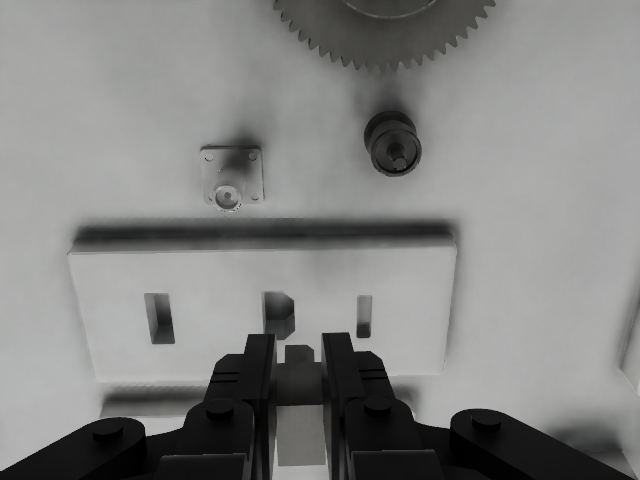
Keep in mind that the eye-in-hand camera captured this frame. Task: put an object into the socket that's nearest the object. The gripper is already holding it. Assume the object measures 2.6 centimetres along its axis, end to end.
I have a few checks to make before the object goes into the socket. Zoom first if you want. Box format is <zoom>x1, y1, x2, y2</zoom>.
<zoom>190, 220, 450, 480</zoom>
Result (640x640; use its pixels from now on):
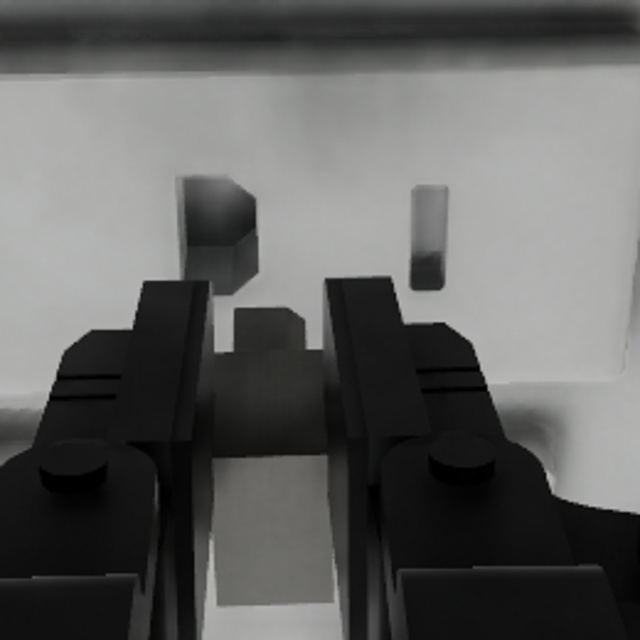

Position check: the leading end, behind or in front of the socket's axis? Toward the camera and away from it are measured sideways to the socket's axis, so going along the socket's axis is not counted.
behind

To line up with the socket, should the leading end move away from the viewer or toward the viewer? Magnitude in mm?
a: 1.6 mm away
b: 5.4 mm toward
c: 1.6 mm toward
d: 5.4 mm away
c

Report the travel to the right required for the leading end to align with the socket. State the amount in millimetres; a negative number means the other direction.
-7.0

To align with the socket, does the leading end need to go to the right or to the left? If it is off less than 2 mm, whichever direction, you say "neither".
left
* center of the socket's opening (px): [218, 237]
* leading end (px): [271, 363]
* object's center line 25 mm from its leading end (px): [272, 527]
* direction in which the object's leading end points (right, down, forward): [-0.03, -0.49, 0.87]
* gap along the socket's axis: 22.6 mm
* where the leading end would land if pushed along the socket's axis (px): [272, 249]
